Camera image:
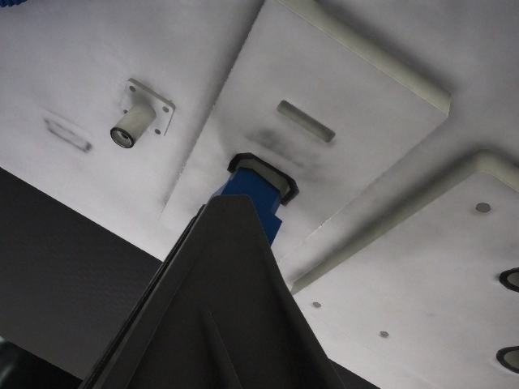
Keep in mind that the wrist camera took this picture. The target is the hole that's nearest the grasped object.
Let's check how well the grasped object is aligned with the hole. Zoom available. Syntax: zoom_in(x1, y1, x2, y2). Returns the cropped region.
zoom_in(210, 130, 310, 230)
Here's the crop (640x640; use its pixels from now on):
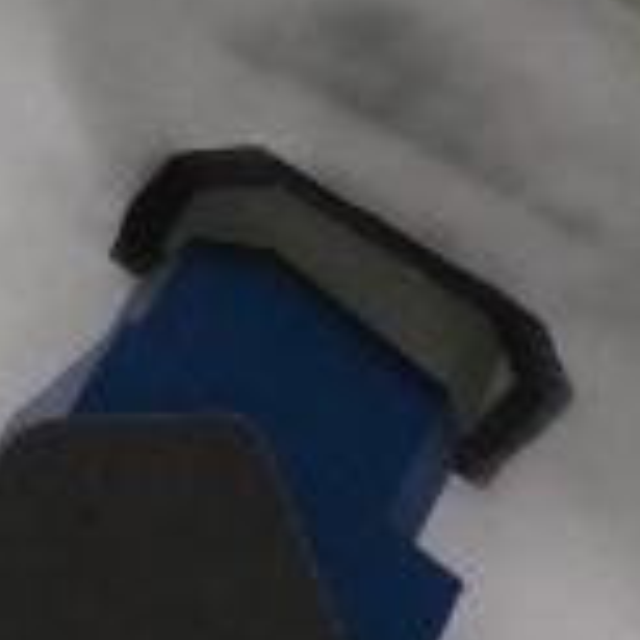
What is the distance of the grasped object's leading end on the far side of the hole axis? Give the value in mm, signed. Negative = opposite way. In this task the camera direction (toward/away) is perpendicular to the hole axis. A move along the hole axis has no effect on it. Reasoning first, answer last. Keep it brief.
Leading end at (313, 356), hole at (345, 304)
Gap along the axis ≈ 1.8 mm
Pushed straight in, it lands at (326, 331)
Its miss has a component of 32.6 px further from the camera
Scale that way ≈ 12.59 px/mm
Offset = 32.6 / 12.59 = 2.6 mm
So: 2.6
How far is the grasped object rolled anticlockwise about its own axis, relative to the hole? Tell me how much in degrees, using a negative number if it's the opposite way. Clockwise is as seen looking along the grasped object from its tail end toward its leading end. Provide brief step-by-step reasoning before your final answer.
Across its leading end, its midline runs from (178, 248) to (445, 461)
Matched to the hole, that would run from (165, 263) to (460, 448)
So it's rolled about 10° clockwise
So: -10
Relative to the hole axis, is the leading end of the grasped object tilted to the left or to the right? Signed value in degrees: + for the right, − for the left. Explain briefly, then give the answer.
Leading end at (313, 356)
10 mm back along its center line: (236, 497)
If it were straight, that would be at (237, 500)
The difference has a component of 2.7 px to the left
At about 20.86 px/mm, that's 2.7 / 20.86 = 0.1 mm
Its tail end leans asin(0.1 / 10) = 1° that way, so its leading end points to the right
So: 1
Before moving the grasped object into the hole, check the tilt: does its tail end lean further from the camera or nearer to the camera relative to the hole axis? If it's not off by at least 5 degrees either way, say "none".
none
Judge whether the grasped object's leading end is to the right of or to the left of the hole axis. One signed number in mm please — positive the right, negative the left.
-0.2
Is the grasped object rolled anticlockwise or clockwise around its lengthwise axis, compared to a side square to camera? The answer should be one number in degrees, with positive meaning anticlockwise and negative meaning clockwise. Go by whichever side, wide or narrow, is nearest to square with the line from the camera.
-16
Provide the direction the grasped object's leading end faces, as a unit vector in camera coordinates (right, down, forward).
[0.37, -0.69, 0.62]
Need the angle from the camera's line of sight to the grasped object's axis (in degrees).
51 degrees
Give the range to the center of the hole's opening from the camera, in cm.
14.3 cm
